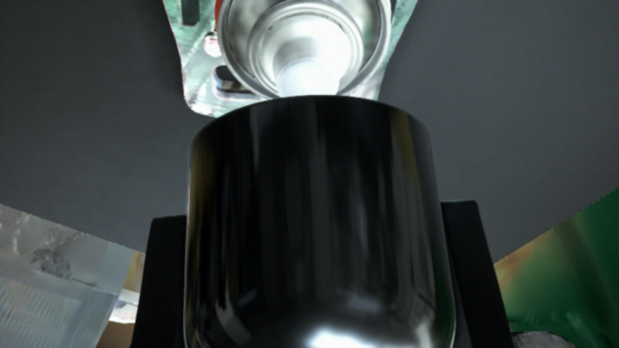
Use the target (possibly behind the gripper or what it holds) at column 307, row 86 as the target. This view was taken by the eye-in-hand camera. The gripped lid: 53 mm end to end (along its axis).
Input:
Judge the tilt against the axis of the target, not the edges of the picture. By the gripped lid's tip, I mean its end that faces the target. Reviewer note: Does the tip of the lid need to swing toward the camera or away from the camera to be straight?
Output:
The tip needs to swing 21° away from the camera.

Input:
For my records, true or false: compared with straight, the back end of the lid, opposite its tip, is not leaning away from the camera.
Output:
False

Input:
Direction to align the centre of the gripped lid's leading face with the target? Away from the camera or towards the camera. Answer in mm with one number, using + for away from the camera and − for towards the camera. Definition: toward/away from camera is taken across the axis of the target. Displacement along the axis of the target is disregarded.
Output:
0.5

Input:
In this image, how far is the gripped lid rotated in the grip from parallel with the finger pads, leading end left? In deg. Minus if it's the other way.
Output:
0

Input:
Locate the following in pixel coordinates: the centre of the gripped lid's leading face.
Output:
x=310, y=158

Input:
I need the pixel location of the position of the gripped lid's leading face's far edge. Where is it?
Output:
x=313, y=199

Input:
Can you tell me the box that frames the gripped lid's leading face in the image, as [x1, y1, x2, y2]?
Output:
[188, 94, 431, 200]

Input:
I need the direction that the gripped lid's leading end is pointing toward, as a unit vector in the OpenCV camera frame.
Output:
[-0.05, -0.92, 0.40]

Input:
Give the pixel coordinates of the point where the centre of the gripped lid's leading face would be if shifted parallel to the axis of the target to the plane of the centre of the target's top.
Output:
x=305, y=84

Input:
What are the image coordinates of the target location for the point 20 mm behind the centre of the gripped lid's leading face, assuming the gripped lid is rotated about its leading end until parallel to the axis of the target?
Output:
x=315, y=229
